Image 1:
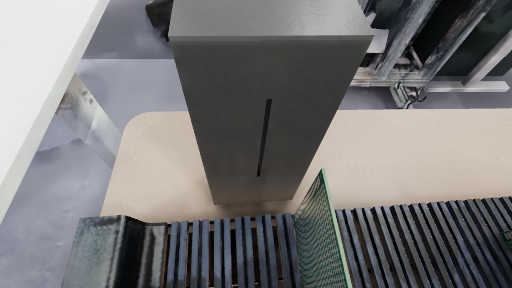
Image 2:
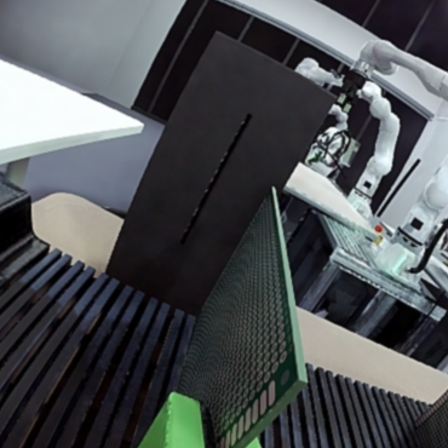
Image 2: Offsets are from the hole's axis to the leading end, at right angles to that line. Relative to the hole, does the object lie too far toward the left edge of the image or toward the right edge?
It lies too far toward the right edge.
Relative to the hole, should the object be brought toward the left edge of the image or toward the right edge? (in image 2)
It should be brought toward the left edge.
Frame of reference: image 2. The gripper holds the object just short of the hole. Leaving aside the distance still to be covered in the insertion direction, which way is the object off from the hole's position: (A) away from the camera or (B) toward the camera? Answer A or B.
A
